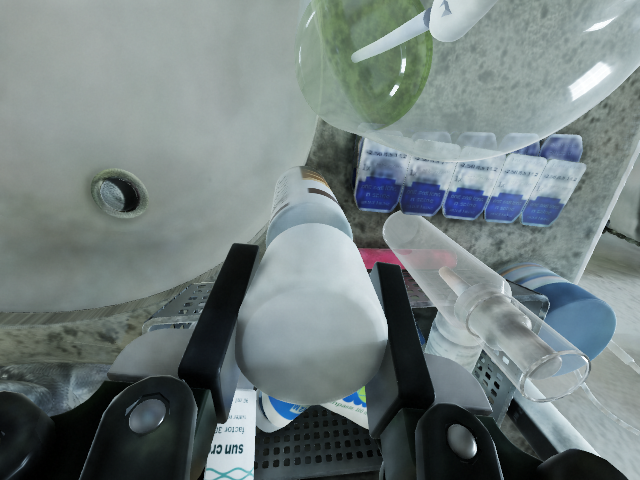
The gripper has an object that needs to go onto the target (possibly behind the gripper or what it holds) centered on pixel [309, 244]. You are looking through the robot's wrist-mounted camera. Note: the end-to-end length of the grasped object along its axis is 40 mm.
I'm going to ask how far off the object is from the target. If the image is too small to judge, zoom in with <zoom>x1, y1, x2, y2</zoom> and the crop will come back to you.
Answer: <zoom>190, 80, 490, 380</zoom>
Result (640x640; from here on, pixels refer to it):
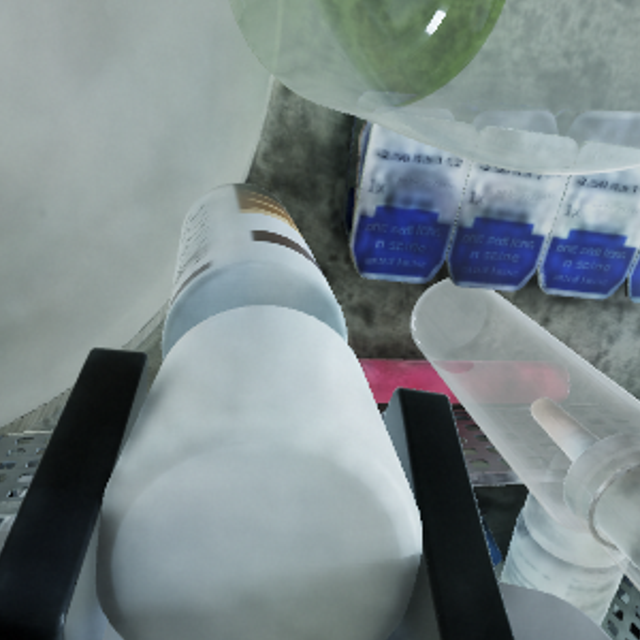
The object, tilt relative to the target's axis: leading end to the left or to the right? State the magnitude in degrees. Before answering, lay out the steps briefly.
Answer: Leading end at (260, 407)
30 mm back along its center line: (258, 515)
If it were straight, that would be at (278, 538)
The difference has a component of 16.7 px to the left
At about 8.69 px/mm, that's 16.7 / 8.69 = 1.9 mm
Its tail end leans asin(1.9 / 30) = 4° that way, so its leading end points to the right
So: right, 4°
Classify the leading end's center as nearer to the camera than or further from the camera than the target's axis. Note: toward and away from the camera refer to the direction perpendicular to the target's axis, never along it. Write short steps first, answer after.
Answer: Leading end at (260, 407), target at (255, 350)
Gap along the axis ≈ 17.1 mm
Pushed straight on, it lands at (253, 360)
Its miss has a component of 10.1 px further from the camera
Scale that way ≈ 4.84 px/mm
Offset = 10.1 / 4.84 = 2.1 mm
So: further
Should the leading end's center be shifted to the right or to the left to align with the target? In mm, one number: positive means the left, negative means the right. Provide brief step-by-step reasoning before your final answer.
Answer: Leading end at (260, 407), target at (255, 350)
Gap along the axis ≈ 17.1 mm
Pushed straight on, it lands at (253, 360)
Its miss has a component of 3.1 px to the left
Scale that way ≈ 5.37 px/mm
Offset = 3.1 / 5.37 = 0.6 mm
So: -0.6
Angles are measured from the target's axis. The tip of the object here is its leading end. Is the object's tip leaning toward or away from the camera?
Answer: It's leaning away from the camera.
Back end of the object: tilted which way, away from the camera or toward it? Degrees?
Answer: Toward the camera, 7°
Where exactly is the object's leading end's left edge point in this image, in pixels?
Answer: (153, 420)
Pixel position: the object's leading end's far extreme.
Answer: (273, 500)
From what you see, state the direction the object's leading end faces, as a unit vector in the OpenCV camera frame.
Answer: [-0.02, -0.31, 0.95]
